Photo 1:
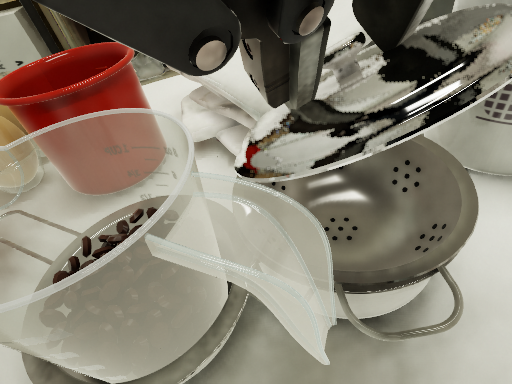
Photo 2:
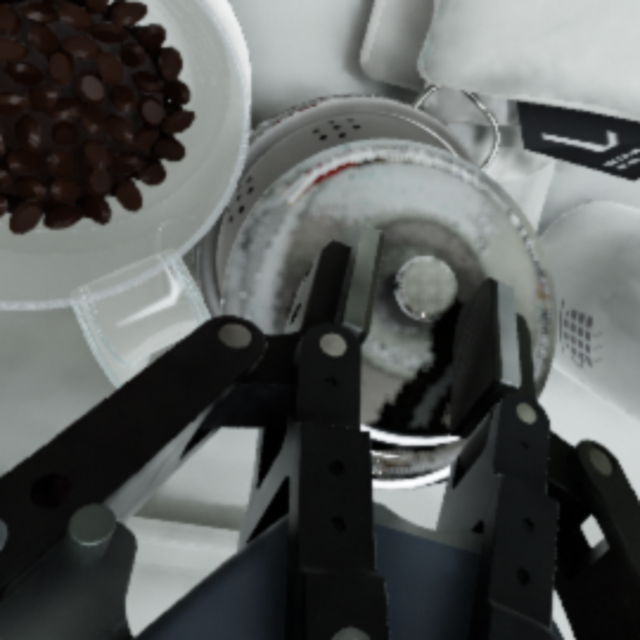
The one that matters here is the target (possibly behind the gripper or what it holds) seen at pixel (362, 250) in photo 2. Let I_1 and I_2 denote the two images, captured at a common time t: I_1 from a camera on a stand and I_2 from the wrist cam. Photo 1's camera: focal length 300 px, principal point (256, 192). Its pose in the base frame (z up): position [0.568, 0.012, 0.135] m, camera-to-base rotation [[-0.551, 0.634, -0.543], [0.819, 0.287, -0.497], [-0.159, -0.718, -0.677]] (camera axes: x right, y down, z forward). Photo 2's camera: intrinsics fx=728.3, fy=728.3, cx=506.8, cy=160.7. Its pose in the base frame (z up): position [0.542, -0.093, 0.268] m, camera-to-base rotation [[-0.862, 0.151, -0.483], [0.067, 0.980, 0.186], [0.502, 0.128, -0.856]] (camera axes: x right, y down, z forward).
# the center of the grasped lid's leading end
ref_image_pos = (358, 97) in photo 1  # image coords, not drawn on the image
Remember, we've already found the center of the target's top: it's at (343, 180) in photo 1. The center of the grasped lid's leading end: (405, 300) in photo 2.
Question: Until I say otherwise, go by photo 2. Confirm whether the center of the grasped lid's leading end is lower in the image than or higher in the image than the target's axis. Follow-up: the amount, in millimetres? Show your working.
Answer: Leading end at (405, 300), target at (362, 250)
Gap along the axis ≈ 40.7 mm
Pushed straight on, it lands at (358, 264)
Its miss has a component of 13.4 px down in the image
Scale that way ≈ 2.95 px/mm
Offset = 13.4 / 2.95 = 4.5 mm
=> 4.5 mm lower

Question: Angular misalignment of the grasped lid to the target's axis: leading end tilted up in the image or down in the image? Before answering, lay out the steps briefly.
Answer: Leading end at (405, 300)
10 mm back along its center line: (418, 293)
If it were straight, that would be at (420, 311)
The difference has a component of 16.7 px up in the image
At about 3.57 px/mm, that's 16.7 / 3.57 = 4.7 mm
Its tail end leans asin(4.7 / 10) = 28° that way, so its leading end points down in the image
=> down
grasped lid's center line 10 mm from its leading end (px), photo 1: (346, 69)
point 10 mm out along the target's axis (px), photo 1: (344, 162)
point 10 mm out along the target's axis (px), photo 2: (372, 257)
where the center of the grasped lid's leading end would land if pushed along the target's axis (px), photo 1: (351, 185)

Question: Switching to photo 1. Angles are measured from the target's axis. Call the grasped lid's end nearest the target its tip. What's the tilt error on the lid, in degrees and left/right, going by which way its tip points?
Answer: 25° right

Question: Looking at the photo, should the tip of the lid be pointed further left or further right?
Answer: It should be pointed further left.

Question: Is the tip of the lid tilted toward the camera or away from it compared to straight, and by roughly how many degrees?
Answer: Toward the camera, 12°

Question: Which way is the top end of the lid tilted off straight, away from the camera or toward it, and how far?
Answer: Away from the camera, 12 degrees
